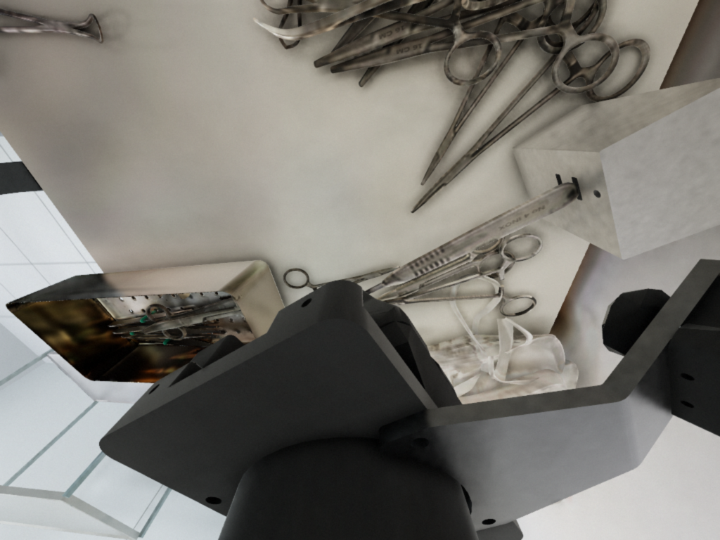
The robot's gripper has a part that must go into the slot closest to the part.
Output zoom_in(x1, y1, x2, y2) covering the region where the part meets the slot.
zoom_in(470, 120, 610, 260)
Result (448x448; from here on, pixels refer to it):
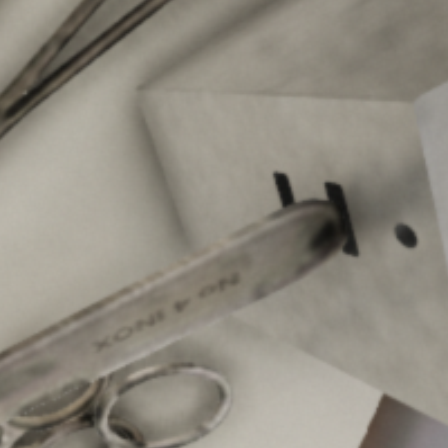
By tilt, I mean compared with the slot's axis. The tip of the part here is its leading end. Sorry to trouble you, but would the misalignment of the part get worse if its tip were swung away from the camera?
Yes
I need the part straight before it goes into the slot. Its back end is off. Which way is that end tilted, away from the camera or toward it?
Toward the camera.
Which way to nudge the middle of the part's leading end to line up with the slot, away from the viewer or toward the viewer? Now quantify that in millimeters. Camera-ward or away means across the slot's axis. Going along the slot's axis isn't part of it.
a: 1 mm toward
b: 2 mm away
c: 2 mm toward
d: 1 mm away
b
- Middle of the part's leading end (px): (340, 220)
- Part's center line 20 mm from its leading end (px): (203, 288)
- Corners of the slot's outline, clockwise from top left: (323, 180), (341, 184), (360, 258), (342, 252)
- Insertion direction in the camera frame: [0.81, -0.44, -0.37]
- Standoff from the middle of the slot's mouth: 1 mm
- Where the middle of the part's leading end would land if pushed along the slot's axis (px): (349, 215)
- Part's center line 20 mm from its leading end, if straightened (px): (198, 290)
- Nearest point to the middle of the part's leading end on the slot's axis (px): (333, 224)
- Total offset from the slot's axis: 2 mm
